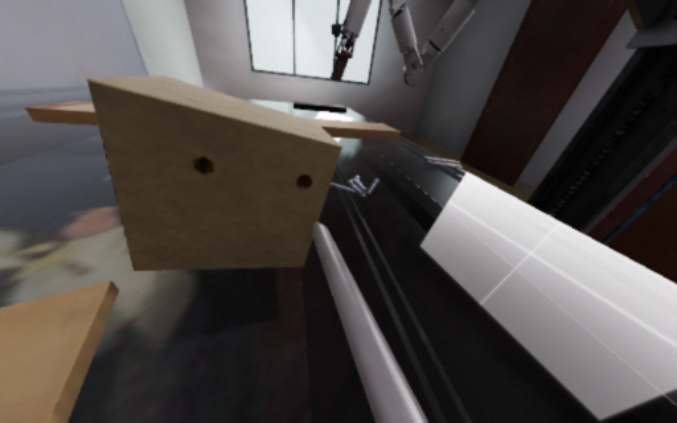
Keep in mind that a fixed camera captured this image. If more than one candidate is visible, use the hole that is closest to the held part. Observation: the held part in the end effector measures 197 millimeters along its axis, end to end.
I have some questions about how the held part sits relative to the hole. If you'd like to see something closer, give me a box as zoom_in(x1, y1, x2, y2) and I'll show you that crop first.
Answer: zoom_in(220, 150, 410, 340)
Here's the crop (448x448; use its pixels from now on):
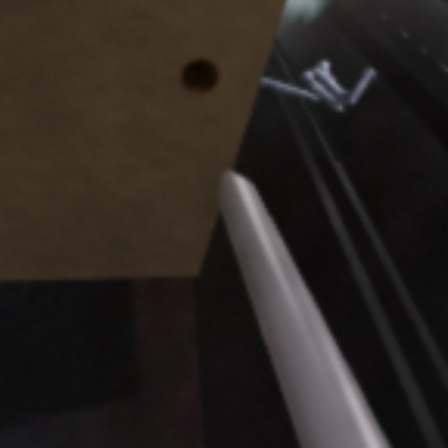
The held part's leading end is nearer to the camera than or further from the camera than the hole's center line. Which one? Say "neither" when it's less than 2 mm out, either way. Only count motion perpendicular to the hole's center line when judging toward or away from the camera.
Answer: Further
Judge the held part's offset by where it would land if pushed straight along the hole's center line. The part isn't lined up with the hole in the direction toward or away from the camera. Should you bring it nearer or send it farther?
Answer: Nearer
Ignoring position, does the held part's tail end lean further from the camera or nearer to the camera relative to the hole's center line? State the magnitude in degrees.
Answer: Nearer, 13°
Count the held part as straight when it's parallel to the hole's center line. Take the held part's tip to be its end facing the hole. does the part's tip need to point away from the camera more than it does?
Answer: no
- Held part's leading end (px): [228, 176]
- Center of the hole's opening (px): [200, 76]
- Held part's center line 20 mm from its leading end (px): [261, 255]
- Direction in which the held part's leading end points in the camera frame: [-0.27, -0.35, 0.89]
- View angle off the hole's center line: 27°
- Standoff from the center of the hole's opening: 23.4 mm
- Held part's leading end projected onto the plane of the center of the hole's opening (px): [198, 99]
